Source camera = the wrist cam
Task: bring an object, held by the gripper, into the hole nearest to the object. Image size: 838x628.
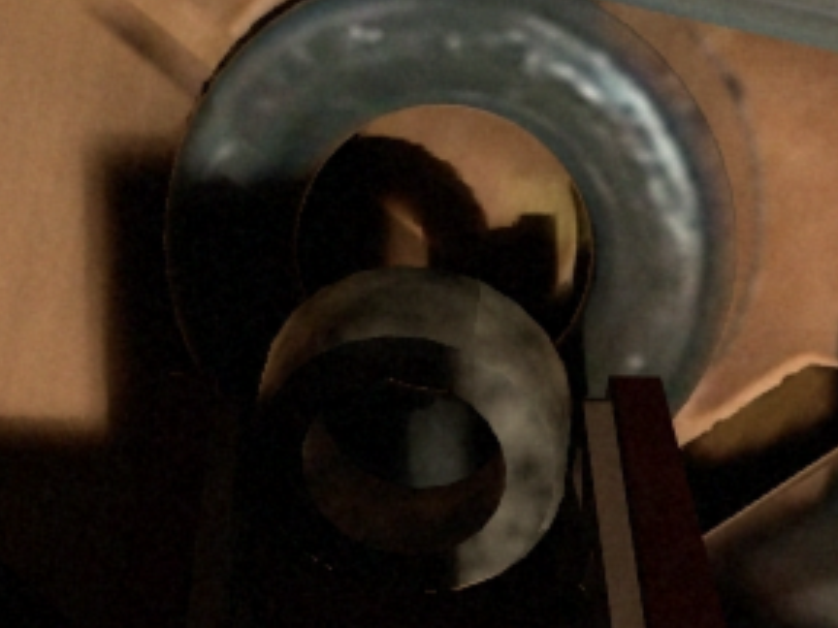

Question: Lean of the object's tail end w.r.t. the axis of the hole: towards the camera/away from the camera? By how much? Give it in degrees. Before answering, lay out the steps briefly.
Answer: Leading end at (414, 406)
10 mm back along its center line: (400, 483)
If it were straight, that would be at (402, 458)
The difference has a component of 25.1 px away from the camera
At about 14.0 px/mm, that's 25.1 / 14.0 = 1.8 mm
Its tail end leans asin(1.8 / 10) = 10° that way, so its leading end points towards the camera
Answer: 10° away

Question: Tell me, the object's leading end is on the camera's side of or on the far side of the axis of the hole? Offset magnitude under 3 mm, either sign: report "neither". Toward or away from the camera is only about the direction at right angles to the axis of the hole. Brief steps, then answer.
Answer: Leading end at (414, 406), hole at (438, 263)
Gap along the axis ≈ 20.4 mm
Pushed straight in, it lands at (431, 327)
Its miss has a component of 63.3 px away from the camera
Scale that way ≈ 10.9 px/mm
Offset = 63.3 / 10.9 = 5.8 mm
Answer: far side

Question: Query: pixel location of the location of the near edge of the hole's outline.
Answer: (481, 79)

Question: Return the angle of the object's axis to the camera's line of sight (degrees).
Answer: 31

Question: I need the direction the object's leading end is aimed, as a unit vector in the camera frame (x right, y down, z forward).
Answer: [0.17, -0.36, 0.92]
